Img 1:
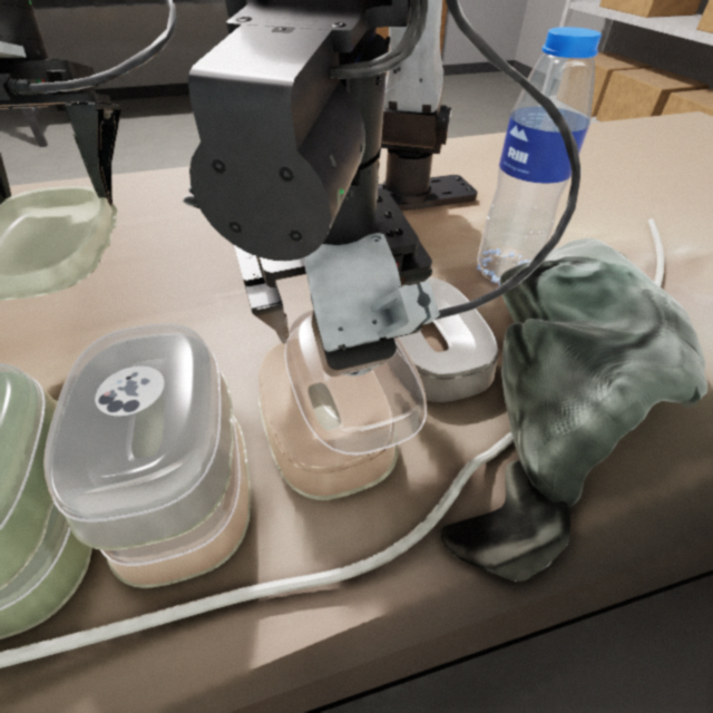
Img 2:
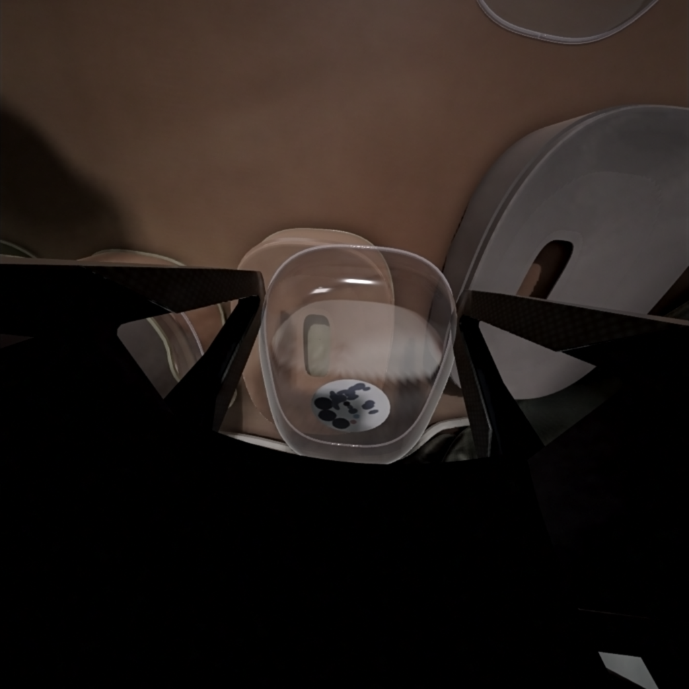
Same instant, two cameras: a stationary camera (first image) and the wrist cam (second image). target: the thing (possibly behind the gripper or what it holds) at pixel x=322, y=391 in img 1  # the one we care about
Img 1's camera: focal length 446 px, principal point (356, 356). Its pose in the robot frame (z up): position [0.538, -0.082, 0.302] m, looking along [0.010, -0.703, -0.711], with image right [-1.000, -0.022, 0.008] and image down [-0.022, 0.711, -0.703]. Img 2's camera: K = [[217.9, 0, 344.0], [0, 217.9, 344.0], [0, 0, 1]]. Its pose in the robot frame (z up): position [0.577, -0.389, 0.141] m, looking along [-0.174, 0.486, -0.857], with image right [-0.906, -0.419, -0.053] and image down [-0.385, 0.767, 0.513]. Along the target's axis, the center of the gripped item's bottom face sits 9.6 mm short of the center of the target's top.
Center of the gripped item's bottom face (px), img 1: (352, 374)
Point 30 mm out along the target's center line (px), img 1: (321, 364)
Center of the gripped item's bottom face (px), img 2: (351, 376)
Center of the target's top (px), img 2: (312, 363)
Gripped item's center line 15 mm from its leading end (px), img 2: (350, 396)
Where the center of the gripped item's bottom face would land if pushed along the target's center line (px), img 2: (352, 366)
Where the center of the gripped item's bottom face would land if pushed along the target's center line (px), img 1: (352, 382)
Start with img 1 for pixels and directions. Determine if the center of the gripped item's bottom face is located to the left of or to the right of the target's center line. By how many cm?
2.3 cm right
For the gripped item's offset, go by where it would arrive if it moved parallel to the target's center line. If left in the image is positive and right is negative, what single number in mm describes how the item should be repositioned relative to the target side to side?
+23 mm
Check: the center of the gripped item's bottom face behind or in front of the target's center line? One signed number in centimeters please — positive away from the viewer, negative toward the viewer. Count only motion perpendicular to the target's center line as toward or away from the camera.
0.7
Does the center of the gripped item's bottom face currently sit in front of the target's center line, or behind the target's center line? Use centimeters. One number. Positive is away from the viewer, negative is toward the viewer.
0.7
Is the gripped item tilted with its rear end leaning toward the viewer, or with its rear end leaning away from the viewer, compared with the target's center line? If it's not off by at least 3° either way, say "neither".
Toward
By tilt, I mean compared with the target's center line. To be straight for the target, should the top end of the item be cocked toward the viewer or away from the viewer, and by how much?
Away from the viewer, 4°
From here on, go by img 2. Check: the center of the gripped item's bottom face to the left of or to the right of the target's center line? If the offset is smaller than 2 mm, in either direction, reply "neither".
Right
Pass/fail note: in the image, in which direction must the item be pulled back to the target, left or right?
Left
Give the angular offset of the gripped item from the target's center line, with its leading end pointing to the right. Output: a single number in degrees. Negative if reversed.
0
